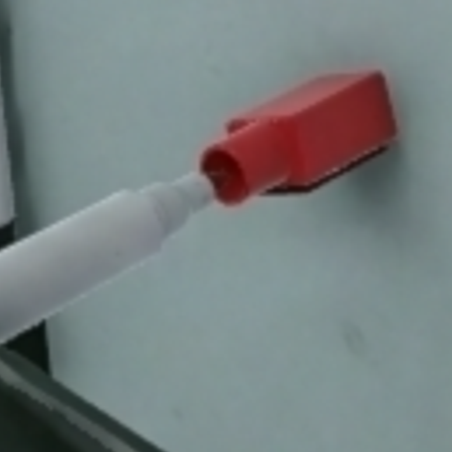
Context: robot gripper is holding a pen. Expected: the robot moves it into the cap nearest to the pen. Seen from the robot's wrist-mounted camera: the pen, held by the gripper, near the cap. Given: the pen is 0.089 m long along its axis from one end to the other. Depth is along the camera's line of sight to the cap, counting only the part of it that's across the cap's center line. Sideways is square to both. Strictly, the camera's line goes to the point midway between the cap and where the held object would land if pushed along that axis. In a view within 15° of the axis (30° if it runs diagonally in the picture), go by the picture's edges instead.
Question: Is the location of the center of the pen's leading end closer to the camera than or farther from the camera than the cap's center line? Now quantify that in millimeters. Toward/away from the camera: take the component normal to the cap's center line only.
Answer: 9.8 mm closer
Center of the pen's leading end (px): x=224, y=176
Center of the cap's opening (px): x=223, y=175
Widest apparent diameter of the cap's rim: 53 px
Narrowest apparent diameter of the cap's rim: 37 px
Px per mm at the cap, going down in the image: 7.2
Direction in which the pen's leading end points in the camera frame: [0.63, -0.22, 0.75]
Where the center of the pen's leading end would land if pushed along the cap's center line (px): x=269, y=153
